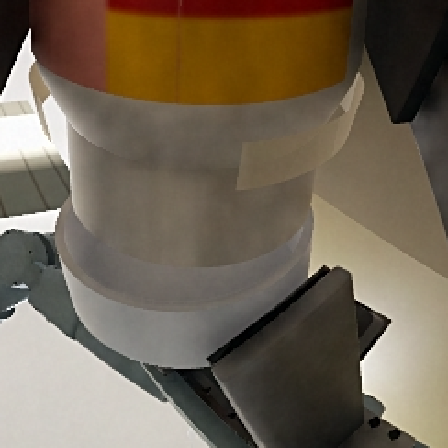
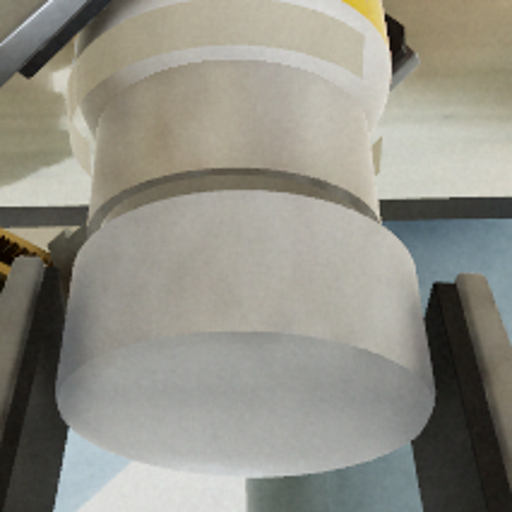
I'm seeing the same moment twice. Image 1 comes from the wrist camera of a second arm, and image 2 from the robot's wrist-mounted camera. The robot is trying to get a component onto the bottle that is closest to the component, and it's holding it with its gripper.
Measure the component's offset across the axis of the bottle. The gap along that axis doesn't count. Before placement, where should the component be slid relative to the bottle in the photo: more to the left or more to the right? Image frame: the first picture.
It should be slid more to the right.
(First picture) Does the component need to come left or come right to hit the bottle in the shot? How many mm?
Right, 1.5 mm
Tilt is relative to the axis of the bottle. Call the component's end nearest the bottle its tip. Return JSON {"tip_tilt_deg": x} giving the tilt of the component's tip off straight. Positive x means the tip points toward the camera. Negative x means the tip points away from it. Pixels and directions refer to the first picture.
{"tip_tilt_deg": 3}
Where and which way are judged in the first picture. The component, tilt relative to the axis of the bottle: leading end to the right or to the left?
Left
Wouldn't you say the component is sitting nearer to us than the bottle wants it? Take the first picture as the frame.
No
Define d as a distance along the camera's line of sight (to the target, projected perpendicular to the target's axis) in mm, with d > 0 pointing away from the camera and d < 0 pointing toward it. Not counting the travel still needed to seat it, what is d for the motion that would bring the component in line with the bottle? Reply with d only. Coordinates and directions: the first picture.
-0.7
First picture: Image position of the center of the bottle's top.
[191, 190]
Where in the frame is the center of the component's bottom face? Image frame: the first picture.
[182, 215]
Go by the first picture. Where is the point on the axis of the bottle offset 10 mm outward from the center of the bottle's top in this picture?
[190, 228]
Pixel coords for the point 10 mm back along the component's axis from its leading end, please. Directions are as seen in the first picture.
[186, 249]
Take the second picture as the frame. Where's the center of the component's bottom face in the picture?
[242, 288]
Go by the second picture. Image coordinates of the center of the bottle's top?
[233, 244]
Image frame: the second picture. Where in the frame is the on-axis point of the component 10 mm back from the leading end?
[243, 350]
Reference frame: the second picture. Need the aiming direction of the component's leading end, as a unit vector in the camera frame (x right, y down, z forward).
[0.03, -0.73, 0.68]
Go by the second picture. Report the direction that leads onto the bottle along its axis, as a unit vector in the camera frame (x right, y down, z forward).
[0.02, -0.80, 0.60]
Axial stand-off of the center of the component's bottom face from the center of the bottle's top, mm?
7.0 mm
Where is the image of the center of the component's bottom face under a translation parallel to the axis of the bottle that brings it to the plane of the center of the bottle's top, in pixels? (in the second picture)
[242, 246]
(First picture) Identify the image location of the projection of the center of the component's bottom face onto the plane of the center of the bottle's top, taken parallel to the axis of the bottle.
[183, 188]
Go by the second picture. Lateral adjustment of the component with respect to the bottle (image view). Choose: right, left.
Left
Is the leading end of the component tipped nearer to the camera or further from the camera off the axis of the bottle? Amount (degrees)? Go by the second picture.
6° further
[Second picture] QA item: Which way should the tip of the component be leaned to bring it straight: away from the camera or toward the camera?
The tip should be leaned 6° toward the camera.
